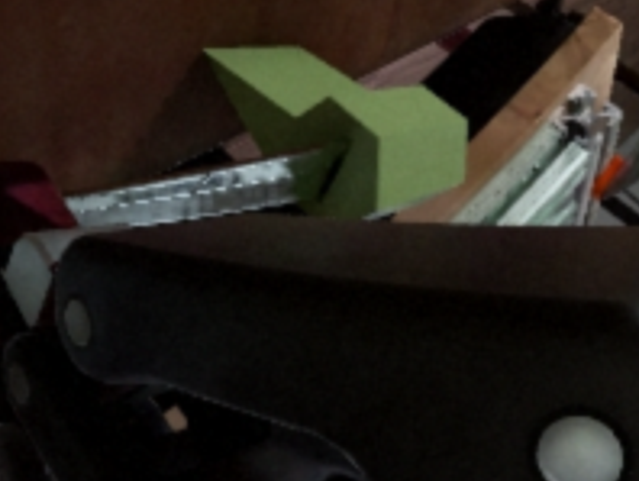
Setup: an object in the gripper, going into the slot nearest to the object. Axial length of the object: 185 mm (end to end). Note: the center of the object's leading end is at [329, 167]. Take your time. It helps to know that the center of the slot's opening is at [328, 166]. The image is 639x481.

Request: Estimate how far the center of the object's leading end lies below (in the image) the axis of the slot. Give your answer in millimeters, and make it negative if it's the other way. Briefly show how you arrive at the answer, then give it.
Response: Leading end at [329, 167], slot at [328, 166]
Gap along the axis ≈ 1.2 mm
Pushed straight in, it lands at [332, 166]
Its miss has a component of 1.1 px toward the bottom of the picture
Scale that way ≈ 3.77 px/mm
Offset = 1.1 / 3.77 = 0.3 mm
So: 0.3
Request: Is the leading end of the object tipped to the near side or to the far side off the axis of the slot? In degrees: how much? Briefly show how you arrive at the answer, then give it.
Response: If it were straight, the object would be seen about 41° from end-on
It's seen about 36° from end-on
Its back end leans 41 - 36 = 5° to the near side, so its leading end points to the far side
So: far side, 5 degrees
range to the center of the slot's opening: 19.1 cm
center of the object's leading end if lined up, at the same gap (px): [325, 166]
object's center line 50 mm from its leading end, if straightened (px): [179, 197]
